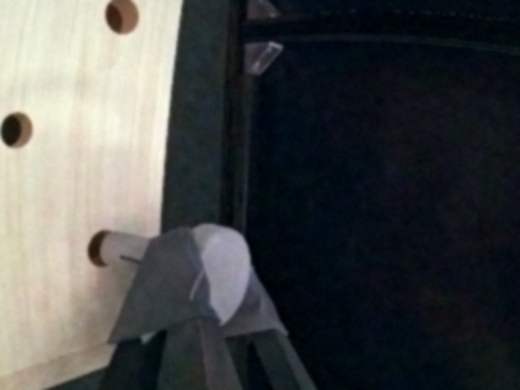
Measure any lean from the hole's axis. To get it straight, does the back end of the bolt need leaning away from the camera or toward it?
Toward the camera
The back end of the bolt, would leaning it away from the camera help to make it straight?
No
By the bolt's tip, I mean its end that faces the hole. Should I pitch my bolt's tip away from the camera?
Yes.
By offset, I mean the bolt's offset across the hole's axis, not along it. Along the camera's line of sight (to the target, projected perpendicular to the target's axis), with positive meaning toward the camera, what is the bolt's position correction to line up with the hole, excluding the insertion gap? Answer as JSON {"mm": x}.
{"mm": 1.6}
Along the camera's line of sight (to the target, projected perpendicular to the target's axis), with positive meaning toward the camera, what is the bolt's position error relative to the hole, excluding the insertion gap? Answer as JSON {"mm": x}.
{"mm": -1.6}
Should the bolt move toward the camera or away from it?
toward
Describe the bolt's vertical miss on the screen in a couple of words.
Too far up
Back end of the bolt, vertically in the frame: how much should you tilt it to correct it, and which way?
5°, down
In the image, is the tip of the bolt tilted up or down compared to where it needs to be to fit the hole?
down
